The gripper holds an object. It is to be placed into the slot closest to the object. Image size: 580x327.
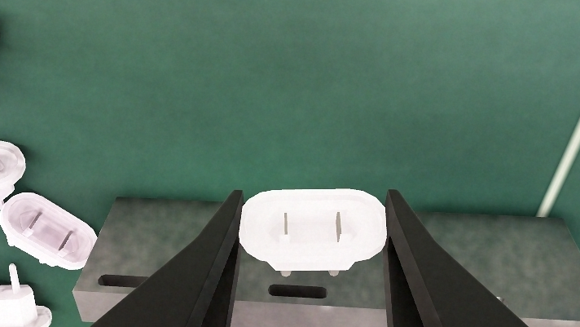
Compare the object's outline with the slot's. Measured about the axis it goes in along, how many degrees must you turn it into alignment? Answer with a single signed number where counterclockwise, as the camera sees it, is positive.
-4 degrees

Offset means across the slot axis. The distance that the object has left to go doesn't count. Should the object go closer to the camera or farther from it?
Farther

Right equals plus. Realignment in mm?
-4.2 mm

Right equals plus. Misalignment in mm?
4.2 mm

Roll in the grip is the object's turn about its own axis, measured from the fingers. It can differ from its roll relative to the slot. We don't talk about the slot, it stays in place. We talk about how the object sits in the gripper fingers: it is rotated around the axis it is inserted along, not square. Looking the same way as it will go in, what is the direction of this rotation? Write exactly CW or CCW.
CCW

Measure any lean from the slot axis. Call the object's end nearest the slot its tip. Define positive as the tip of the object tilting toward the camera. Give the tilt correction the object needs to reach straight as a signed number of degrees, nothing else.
18

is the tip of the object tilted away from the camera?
yes

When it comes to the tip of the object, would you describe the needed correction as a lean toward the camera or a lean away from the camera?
Toward
